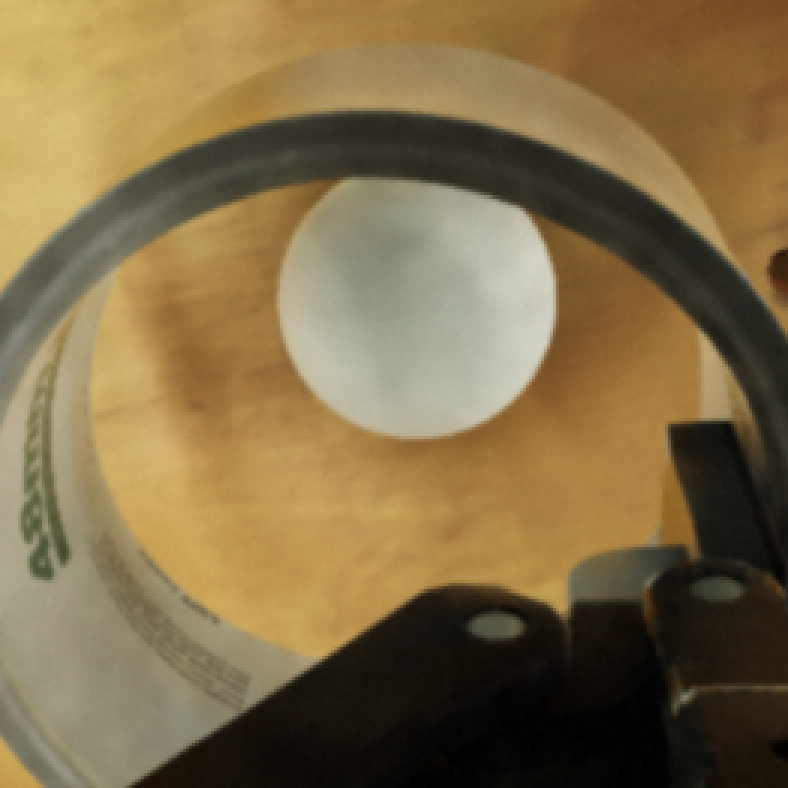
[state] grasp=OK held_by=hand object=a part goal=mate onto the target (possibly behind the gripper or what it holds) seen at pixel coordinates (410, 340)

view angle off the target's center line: 18°
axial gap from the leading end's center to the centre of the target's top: 9.5 mm
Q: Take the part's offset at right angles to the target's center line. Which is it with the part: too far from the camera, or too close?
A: Too far from the camera, 4.4 mm.
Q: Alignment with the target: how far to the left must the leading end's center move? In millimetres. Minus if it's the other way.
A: -1.6
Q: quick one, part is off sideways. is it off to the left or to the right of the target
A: to the left
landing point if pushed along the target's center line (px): (393, 369)
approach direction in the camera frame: [0.01, -0.29, 0.96]
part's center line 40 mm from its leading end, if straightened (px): (365, 525)
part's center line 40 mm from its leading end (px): (366, 526)
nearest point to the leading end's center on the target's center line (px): (407, 363)
